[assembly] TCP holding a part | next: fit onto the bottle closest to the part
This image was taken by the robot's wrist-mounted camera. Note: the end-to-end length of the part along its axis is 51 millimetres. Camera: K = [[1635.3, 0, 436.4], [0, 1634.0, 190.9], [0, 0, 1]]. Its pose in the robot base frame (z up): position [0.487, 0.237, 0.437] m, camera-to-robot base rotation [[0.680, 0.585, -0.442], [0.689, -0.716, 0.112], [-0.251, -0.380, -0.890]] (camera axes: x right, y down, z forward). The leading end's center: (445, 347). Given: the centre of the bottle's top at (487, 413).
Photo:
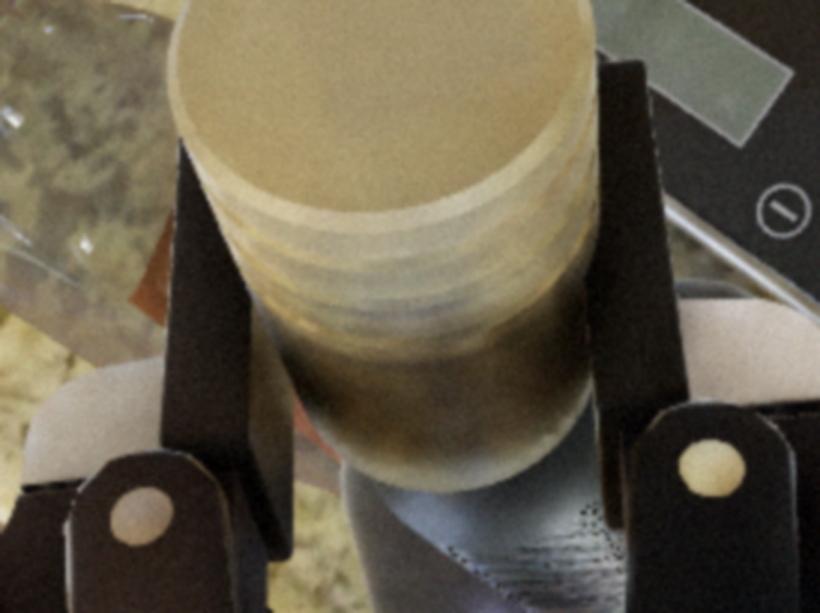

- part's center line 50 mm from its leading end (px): (378, 46)
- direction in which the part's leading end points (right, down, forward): [0.10, 0.52, 0.85]
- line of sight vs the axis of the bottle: 20°
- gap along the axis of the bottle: 16.9 mm
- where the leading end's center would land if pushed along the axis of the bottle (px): (484, 394)

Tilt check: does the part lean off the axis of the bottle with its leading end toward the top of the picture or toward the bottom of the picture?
down

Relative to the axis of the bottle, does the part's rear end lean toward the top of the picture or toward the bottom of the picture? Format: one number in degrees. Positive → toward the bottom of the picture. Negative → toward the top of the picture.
-8

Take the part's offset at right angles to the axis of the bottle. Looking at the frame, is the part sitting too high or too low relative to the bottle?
Too high

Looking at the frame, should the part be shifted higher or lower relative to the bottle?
Lower

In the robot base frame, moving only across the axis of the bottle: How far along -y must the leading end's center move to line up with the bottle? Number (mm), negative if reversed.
1.3

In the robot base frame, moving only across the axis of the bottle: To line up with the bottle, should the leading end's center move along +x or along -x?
+x

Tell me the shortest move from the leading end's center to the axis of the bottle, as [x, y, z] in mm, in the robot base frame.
[1.8, -1.3, 0.0]

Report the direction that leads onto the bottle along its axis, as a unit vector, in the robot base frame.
[0.00, 0.00, -1.00]
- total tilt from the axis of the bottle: 12°
